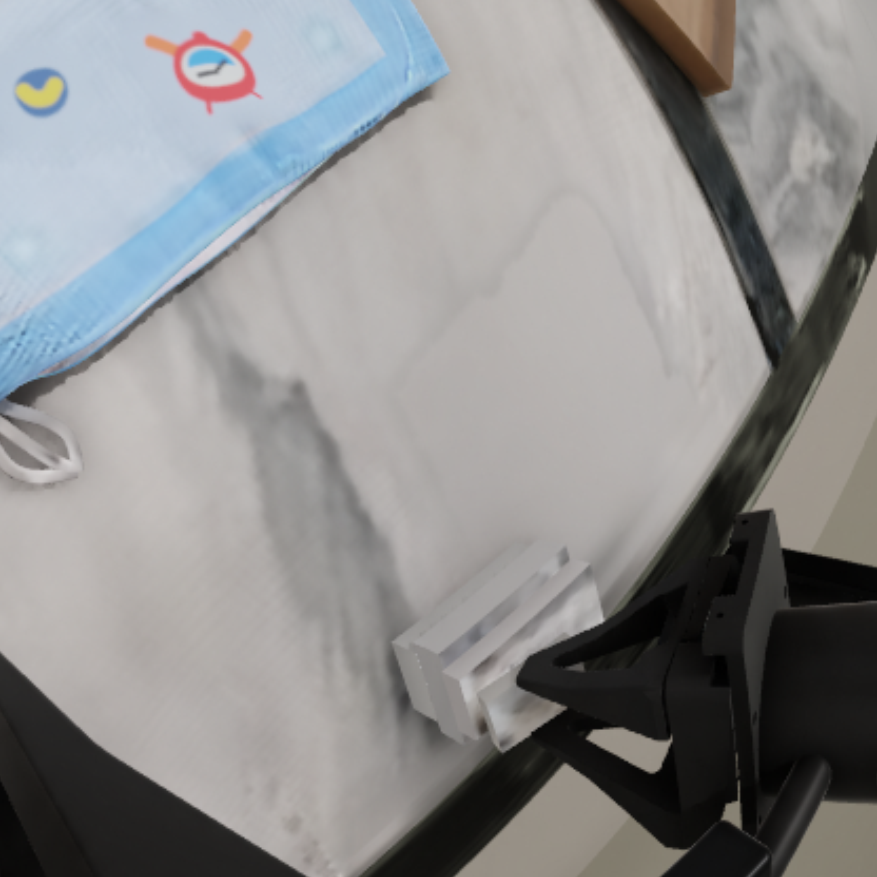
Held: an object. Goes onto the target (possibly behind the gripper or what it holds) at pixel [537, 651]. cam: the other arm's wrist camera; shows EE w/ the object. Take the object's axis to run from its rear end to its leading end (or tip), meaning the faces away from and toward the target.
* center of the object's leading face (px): [529, 688]
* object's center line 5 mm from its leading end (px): [535, 693]
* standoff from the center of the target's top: 7.1 mm
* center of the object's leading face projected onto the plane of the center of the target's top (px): [518, 682]
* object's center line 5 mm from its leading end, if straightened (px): [537, 691]
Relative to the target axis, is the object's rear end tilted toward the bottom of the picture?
yes
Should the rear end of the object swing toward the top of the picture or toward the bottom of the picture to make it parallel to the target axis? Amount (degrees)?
11 deg up
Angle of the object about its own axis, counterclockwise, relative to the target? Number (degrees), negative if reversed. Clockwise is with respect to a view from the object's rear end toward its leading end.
3
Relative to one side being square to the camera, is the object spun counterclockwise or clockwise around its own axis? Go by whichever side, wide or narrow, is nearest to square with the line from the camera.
clockwise
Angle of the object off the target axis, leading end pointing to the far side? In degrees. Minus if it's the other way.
10
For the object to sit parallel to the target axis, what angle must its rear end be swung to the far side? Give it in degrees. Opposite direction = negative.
10
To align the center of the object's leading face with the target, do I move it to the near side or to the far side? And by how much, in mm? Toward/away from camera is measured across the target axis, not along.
4.4 mm to the far side
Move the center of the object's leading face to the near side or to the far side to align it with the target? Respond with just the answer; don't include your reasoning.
far side
